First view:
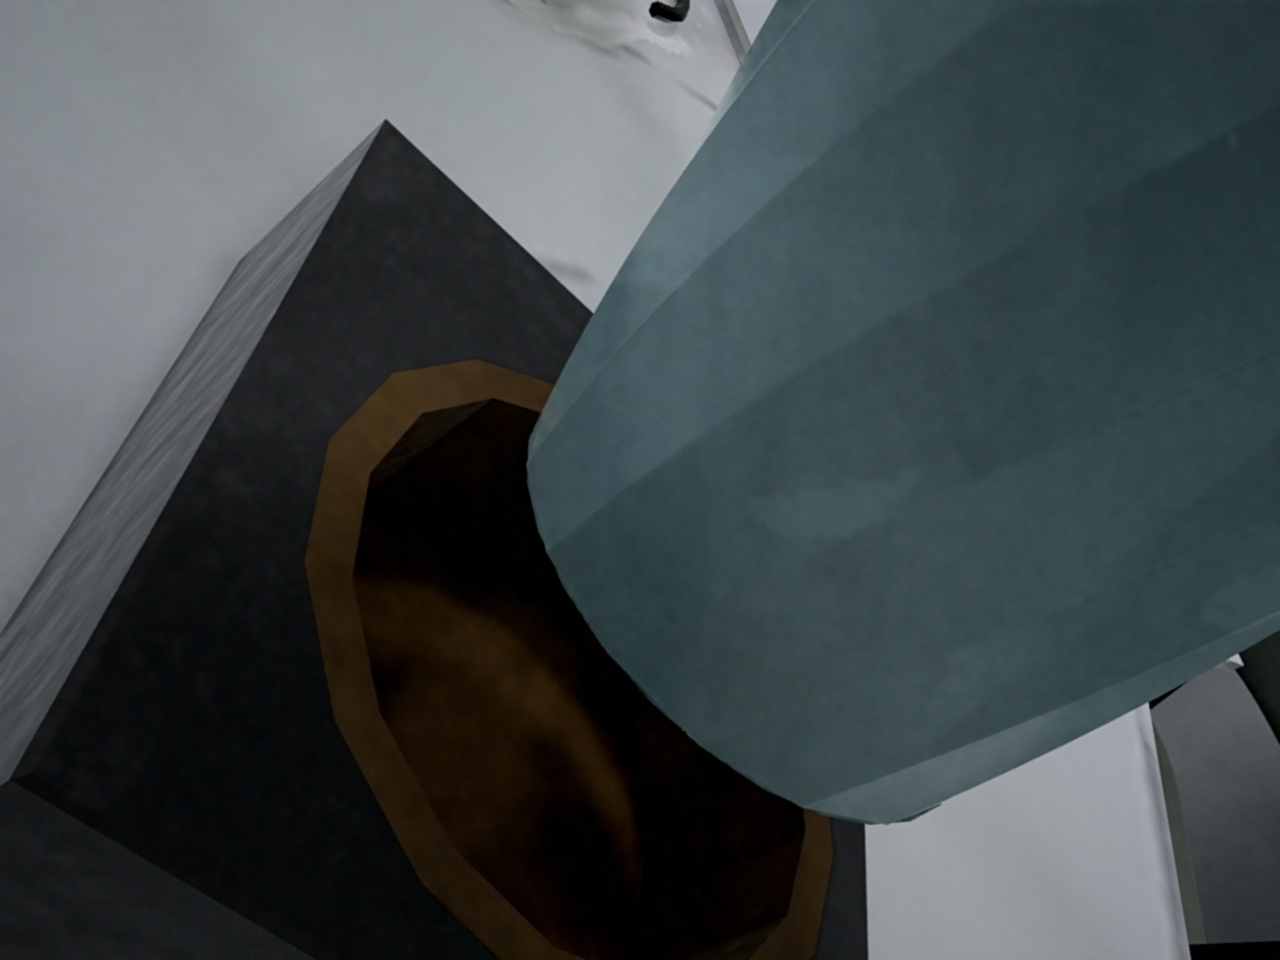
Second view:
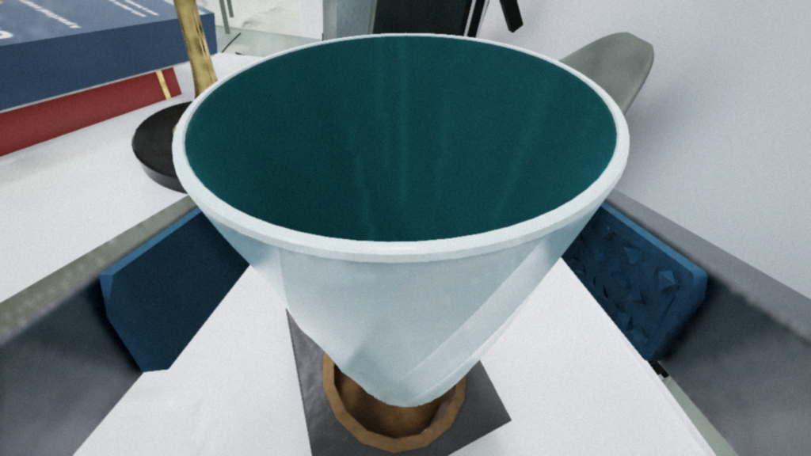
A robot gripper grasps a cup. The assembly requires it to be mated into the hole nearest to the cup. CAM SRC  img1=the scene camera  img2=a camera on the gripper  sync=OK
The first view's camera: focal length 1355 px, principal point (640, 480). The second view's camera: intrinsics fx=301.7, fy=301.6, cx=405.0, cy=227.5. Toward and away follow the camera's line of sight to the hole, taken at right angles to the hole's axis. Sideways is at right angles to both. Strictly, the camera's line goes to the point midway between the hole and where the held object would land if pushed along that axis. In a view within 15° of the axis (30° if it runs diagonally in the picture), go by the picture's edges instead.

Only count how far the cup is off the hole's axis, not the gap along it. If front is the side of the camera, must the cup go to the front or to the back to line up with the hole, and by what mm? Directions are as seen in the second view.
To the front, 3.5 mm.

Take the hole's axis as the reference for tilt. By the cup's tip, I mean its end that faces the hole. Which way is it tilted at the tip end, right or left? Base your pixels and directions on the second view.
right

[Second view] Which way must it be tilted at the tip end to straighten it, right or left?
left

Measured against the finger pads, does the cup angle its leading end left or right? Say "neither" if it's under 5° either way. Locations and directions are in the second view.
neither
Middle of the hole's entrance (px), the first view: (607, 668)
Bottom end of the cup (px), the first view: (758, 581)
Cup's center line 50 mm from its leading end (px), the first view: (1112, 233)
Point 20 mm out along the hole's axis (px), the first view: (744, 589)
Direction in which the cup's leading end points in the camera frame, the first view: [-0.58, 0.65, 0.49]
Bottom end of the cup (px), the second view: (406, 342)
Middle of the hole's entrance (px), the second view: (397, 362)
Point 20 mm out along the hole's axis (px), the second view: (404, 349)
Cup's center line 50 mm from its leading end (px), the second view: (405, 291)
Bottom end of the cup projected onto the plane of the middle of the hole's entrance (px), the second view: (398, 355)
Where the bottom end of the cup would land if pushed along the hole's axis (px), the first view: (623, 658)
